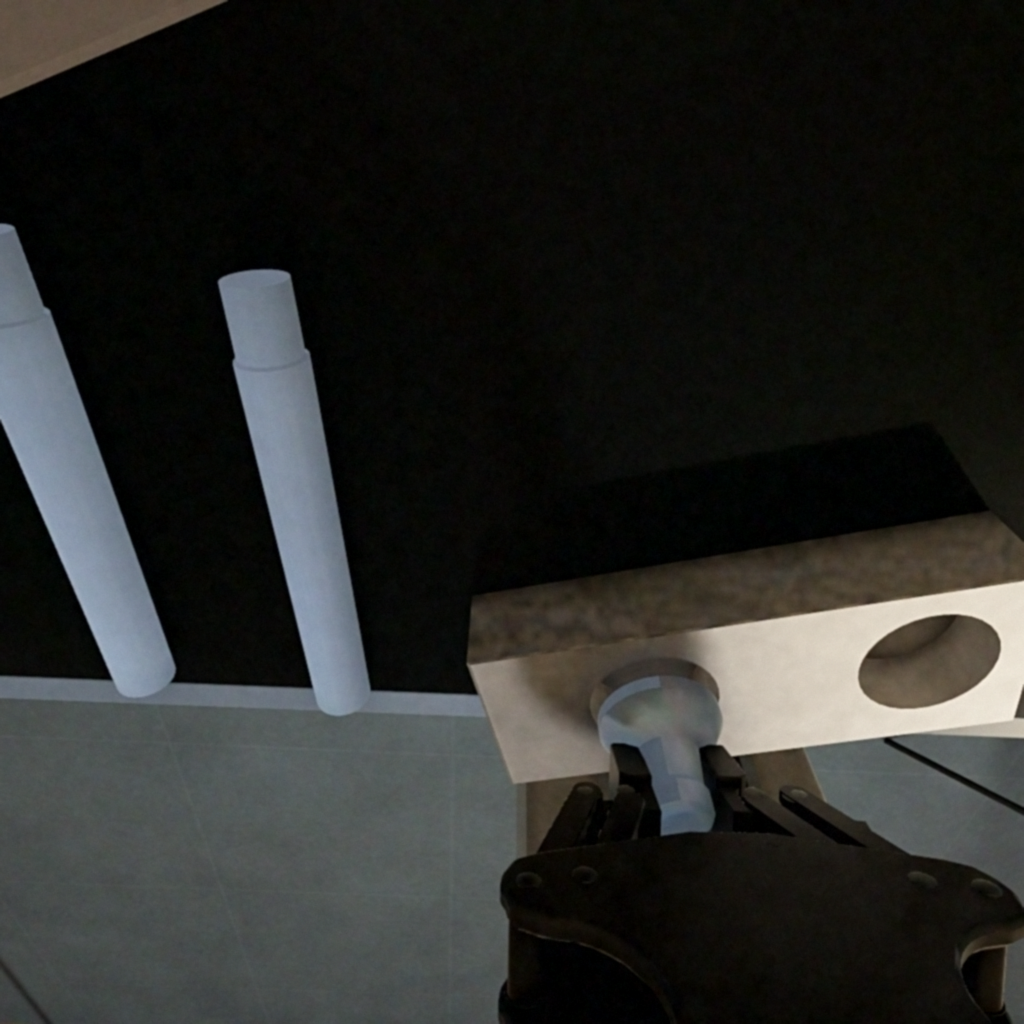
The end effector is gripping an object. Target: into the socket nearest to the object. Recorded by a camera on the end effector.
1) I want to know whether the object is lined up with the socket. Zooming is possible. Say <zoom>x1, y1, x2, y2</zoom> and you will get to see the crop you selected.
<zoom>500, 590, 810, 900</zoom>
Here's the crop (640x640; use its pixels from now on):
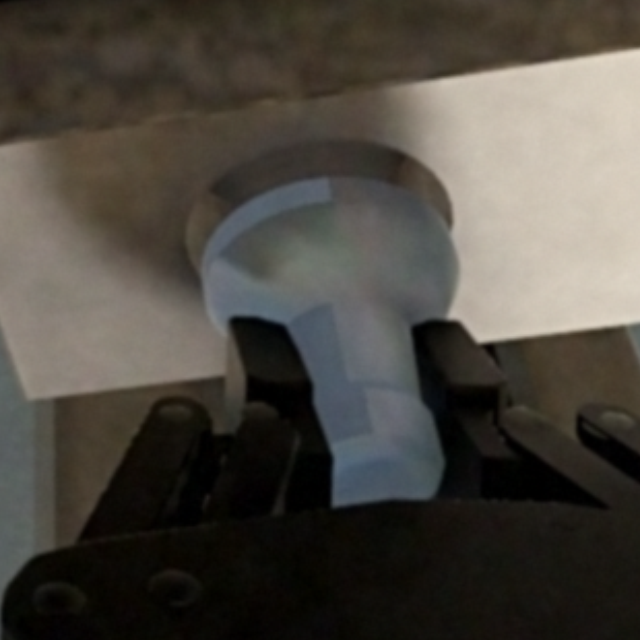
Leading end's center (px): (326, 264)
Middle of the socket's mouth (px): (318, 232)
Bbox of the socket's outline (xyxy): [185, 138, 453, 316]
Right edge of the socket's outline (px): (453, 210)
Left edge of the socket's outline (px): (188, 253)
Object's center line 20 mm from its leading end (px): (354, 389)
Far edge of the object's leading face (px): (343, 341)
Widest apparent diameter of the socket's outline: 269 px
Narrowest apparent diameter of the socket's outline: 176 px
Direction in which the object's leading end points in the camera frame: [0.01, -0.55, 0.83]
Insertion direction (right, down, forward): [0.01, -0.56, 0.83]
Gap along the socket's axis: 2.7 mm
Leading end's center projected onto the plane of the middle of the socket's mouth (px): (323, 249)
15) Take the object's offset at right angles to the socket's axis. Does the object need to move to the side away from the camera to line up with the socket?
No
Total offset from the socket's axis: 3.8 mm
